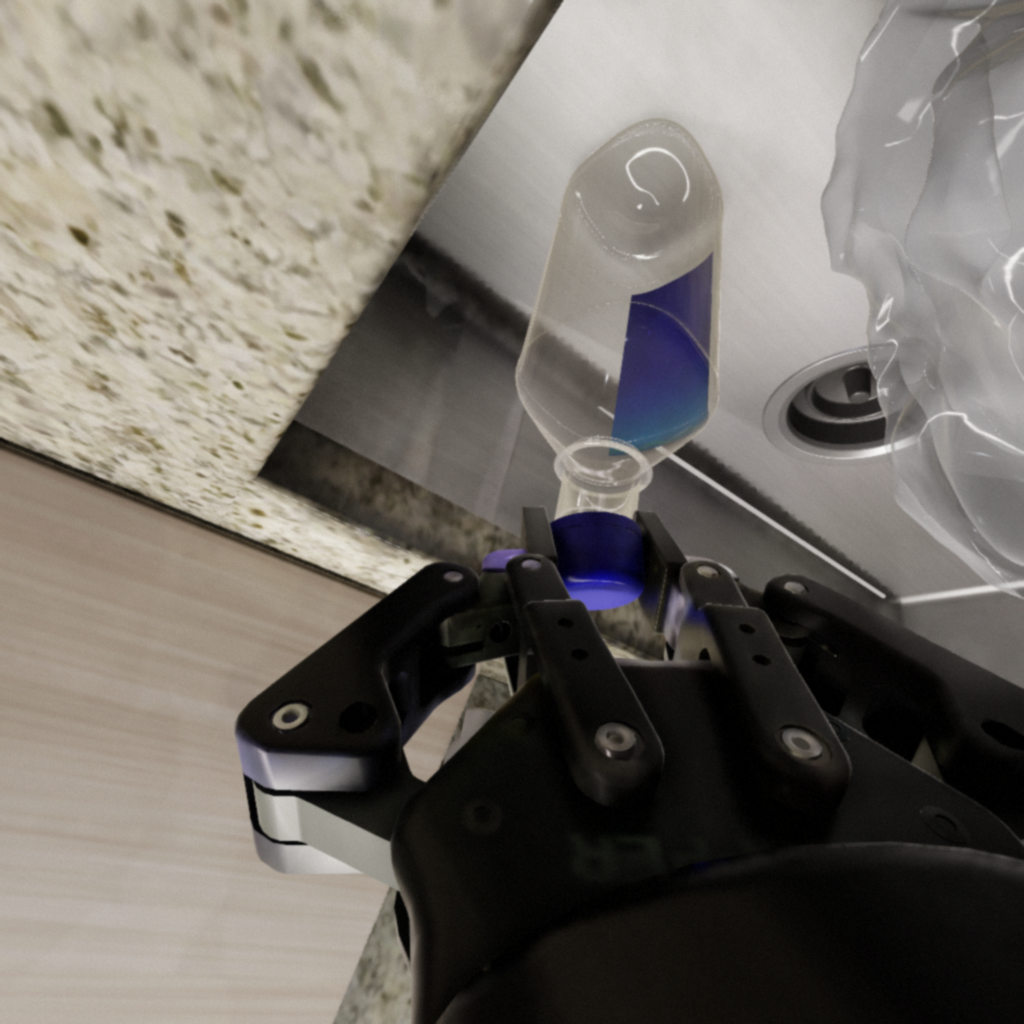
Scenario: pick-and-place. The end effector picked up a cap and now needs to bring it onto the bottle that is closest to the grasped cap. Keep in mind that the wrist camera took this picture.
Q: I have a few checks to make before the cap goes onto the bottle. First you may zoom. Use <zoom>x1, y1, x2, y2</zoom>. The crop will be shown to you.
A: <zoom>480, 450, 670, 640</zoom>
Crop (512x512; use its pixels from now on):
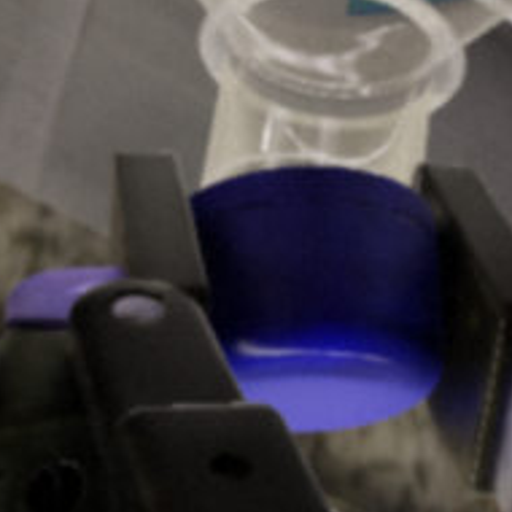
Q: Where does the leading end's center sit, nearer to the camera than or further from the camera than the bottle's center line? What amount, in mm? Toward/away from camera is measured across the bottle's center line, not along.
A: nearer, 3.3 mm
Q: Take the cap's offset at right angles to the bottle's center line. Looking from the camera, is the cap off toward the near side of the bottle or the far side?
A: Near side
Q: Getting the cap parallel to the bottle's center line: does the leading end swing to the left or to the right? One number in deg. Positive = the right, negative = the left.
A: 11
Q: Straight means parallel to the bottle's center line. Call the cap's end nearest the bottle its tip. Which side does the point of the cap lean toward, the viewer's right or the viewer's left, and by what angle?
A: The viewer's left, 11°
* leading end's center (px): (298, 228)
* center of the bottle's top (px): (307, 205)
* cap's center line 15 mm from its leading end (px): (305, 353)
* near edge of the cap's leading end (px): (307, 163)
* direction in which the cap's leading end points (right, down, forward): [0.01, -0.87, 0.49]
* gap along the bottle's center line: 4.9 mm
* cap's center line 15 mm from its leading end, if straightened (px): (279, 350)
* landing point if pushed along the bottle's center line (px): (303, 191)
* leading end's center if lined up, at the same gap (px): (302, 242)
